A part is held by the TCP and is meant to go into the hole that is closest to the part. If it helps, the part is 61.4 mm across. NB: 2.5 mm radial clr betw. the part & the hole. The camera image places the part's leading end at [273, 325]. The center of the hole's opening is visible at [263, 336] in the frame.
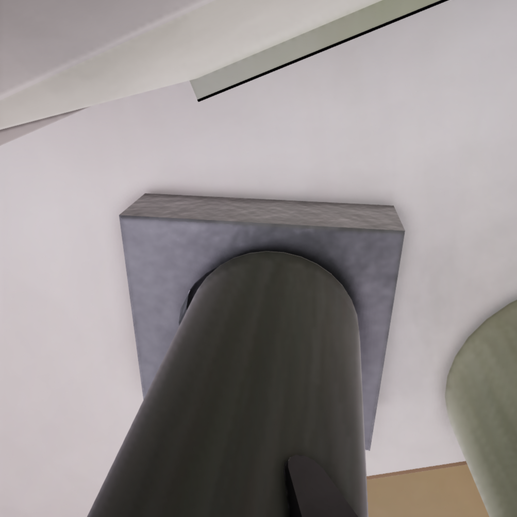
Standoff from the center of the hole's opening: 2 mm
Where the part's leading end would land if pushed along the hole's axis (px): [274, 321]
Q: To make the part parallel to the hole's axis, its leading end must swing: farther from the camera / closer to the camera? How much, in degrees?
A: 1° closer
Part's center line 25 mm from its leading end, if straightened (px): [265, 369]
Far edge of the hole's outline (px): [252, 401]
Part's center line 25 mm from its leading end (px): [264, 368]
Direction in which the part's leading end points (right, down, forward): [0.13, -0.40, 0.91]
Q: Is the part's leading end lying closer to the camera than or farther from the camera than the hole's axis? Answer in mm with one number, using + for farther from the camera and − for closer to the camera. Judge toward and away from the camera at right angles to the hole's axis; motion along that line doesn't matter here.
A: -7
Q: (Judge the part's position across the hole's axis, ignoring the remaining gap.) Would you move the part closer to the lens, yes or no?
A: No
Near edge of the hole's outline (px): [277, 259]
